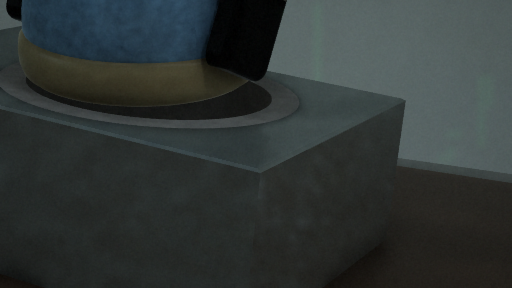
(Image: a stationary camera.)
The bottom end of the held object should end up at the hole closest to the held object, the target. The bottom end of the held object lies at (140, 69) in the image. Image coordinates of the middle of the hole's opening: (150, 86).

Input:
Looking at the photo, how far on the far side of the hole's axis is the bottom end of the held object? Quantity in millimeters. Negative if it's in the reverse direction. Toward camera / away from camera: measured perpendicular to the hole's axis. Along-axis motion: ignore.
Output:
2.3
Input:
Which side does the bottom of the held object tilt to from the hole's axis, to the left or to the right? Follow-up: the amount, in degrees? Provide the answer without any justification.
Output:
5 degrees right
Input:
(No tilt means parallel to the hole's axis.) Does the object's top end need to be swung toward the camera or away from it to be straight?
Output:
The top end needs to be swung away from the camera.
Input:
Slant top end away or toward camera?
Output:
away
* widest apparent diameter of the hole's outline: 246 px
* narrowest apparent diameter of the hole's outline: 58 px
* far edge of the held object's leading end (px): (142, 36)
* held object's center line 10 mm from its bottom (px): (140, 34)
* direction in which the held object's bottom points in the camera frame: [-0.03, 0.93, 0.37]
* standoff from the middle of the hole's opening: 4.0 mm
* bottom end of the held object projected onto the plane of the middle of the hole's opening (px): (139, 83)
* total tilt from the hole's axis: 7 degrees
